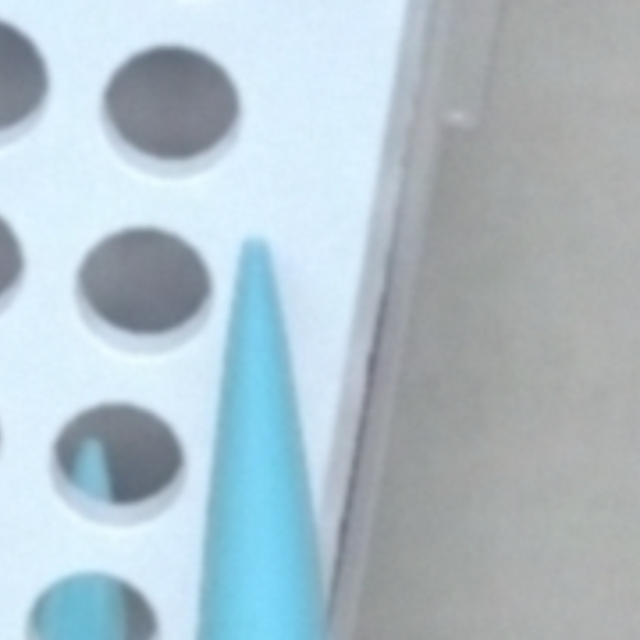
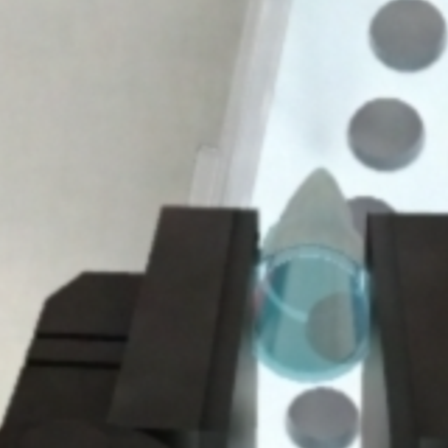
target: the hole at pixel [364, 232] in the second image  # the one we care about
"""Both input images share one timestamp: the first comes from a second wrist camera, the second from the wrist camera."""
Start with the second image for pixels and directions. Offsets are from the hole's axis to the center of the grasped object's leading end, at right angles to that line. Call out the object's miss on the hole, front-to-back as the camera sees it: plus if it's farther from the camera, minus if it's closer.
-7.1 mm

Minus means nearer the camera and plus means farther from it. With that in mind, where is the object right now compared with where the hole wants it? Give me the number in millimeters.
-7.1 mm

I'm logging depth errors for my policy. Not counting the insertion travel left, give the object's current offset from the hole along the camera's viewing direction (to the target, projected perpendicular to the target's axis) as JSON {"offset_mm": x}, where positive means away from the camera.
{"offset_mm": -7.1}

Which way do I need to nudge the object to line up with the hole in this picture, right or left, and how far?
Right, 4.1 mm

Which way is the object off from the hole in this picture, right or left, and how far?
Left, 4.1 mm

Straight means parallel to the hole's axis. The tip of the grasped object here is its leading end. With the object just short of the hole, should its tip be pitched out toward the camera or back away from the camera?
Out toward the camera

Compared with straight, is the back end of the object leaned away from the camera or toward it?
Toward the camera
